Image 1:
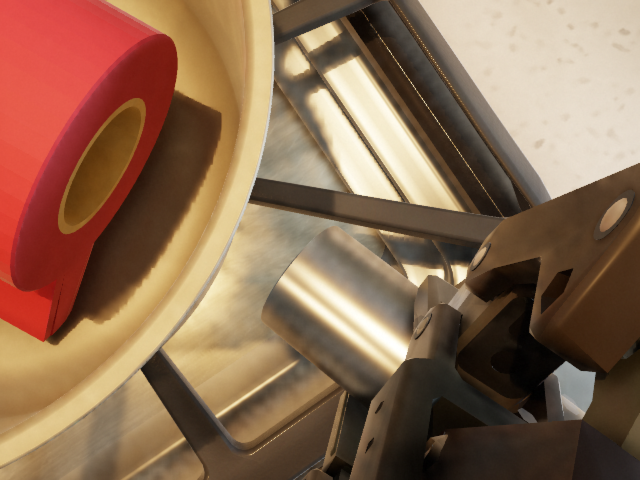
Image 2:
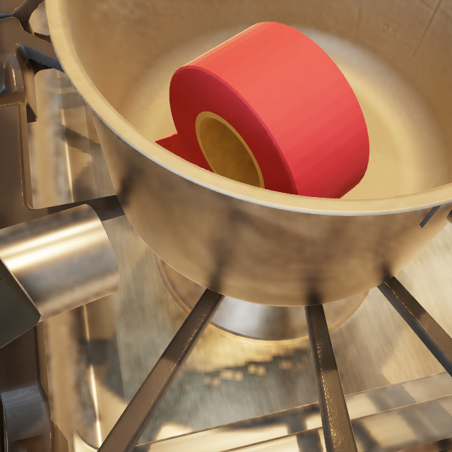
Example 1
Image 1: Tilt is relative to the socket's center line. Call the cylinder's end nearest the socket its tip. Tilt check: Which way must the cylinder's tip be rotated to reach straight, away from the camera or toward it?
The tip must be rotated 14.5° toward the camera.
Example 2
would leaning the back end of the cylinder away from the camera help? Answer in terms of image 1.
yes
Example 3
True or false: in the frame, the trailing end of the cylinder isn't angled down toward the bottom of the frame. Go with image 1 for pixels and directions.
False
